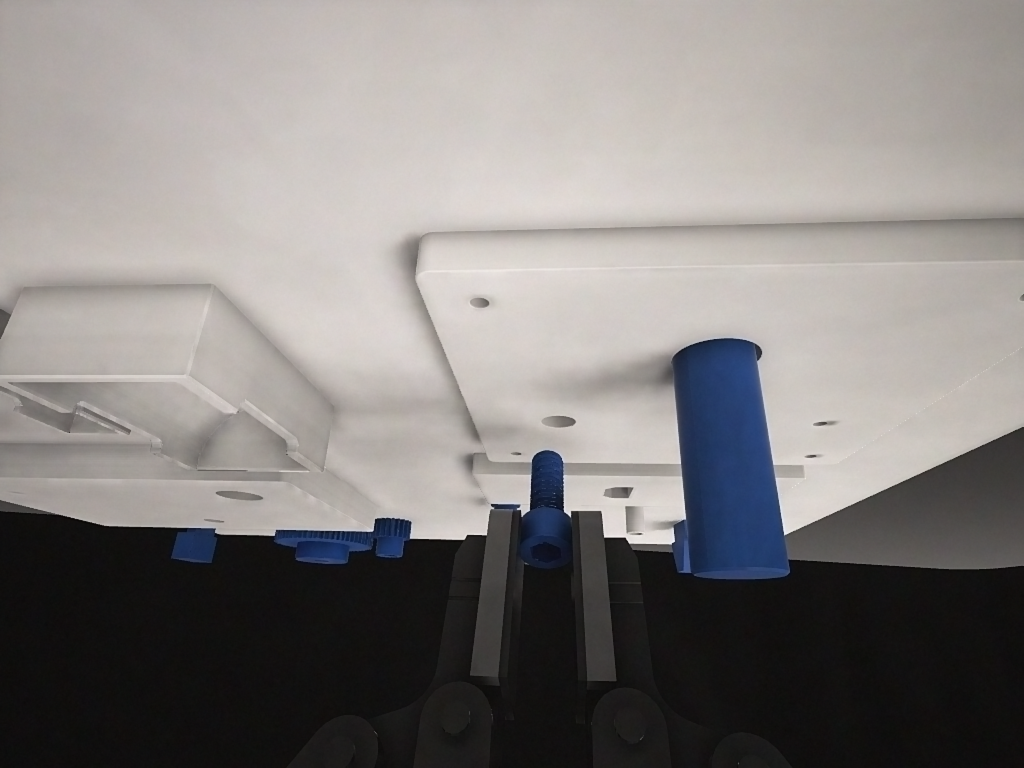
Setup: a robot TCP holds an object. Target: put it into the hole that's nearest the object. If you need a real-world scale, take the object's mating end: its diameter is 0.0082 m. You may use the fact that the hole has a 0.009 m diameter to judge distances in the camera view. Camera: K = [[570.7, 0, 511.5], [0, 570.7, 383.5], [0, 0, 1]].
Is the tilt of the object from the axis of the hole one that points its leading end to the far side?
yes
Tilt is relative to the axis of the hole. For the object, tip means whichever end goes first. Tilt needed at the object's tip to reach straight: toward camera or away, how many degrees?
Toward, 27.2°
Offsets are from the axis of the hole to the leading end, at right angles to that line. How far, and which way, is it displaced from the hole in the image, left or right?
2.8 mm left
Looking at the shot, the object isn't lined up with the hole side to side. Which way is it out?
Left
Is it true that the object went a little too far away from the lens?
Yes
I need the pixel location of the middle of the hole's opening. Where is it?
[558, 422]
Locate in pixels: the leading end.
[547, 461]
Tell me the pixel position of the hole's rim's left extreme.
[541, 422]
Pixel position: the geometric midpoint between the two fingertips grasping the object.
[546, 558]
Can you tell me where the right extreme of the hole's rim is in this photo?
[575, 422]
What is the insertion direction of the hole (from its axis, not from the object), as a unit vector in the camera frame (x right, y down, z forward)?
[0.03, -0.91, 0.40]
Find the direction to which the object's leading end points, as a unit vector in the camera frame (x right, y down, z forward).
[0.06, -0.63, 0.78]
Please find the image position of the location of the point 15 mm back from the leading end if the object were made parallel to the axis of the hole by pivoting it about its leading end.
[547, 518]
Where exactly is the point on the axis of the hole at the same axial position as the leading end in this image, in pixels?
[558, 459]
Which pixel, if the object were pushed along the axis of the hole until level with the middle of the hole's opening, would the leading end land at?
[547, 424]
